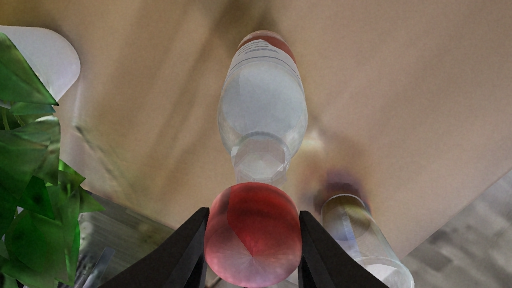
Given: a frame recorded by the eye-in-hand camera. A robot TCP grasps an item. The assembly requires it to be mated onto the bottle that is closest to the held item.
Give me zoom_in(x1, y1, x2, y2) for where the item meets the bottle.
zoom_in(170, 78, 380, 288)
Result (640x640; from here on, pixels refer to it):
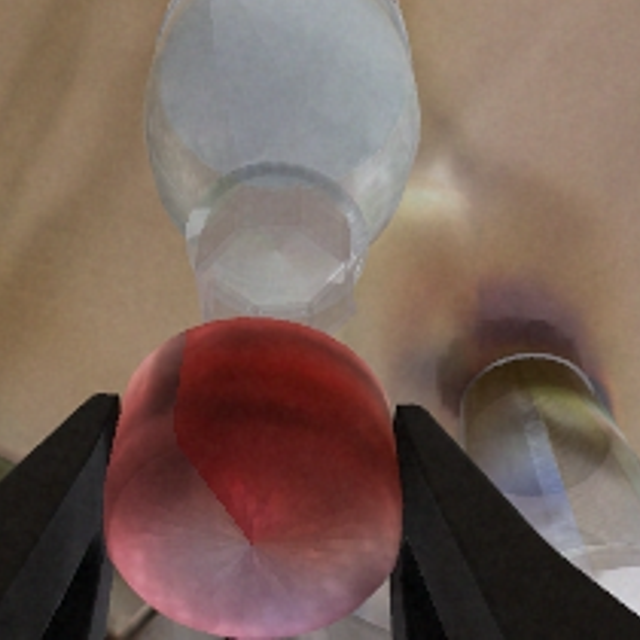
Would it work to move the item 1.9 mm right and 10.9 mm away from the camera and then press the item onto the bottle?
Yes. It's already straight, so go ahead.
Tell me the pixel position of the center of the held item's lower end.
(256, 430)
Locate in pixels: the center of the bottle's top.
(274, 293)
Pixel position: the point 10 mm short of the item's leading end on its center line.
(254, 492)
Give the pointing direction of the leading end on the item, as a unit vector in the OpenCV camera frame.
[0.02, -0.48, 0.88]
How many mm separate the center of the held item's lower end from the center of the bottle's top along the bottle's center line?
44.3 mm
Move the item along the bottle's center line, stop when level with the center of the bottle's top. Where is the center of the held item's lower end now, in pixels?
(265, 235)
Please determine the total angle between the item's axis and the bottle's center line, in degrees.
1°
